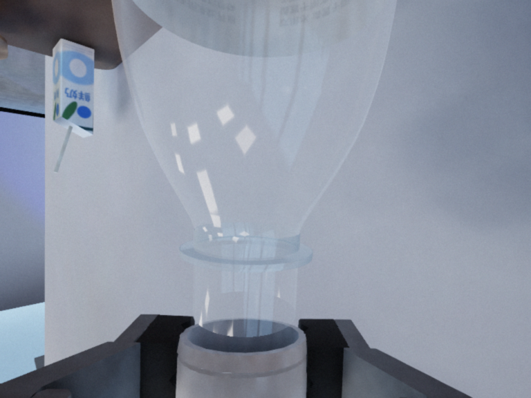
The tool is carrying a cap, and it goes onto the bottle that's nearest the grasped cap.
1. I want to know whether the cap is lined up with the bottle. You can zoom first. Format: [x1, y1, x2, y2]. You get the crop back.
[110, 158, 350, 398]
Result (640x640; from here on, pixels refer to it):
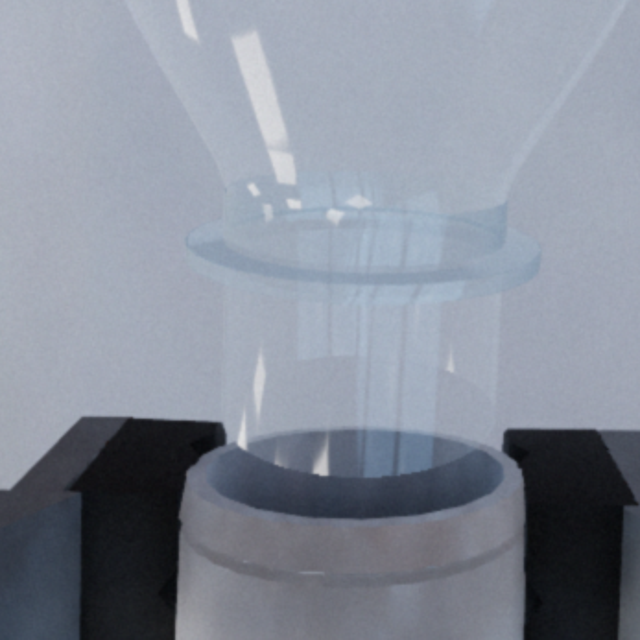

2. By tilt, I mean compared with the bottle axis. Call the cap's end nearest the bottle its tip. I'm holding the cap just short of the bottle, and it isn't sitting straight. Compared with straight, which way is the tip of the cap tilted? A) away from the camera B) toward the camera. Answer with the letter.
A

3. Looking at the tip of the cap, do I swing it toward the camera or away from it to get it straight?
Toward

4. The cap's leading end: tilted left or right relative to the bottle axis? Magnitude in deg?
0°

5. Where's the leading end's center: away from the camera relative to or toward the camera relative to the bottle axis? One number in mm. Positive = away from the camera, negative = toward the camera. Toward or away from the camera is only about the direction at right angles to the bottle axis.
-3

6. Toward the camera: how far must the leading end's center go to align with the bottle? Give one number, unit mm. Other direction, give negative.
-3

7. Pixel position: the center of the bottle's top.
(365, 257)

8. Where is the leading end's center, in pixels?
(357, 465)

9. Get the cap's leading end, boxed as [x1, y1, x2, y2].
[183, 425, 525, 528]

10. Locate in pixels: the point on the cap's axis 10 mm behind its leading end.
(353, 582)

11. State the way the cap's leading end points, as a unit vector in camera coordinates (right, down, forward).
[0.02, -0.98, 0.17]

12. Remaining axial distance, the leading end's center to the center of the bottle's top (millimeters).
19 mm

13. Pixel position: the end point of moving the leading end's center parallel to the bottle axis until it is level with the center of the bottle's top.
(364, 264)

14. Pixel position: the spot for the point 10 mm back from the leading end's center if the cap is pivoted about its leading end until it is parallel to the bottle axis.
(353, 569)
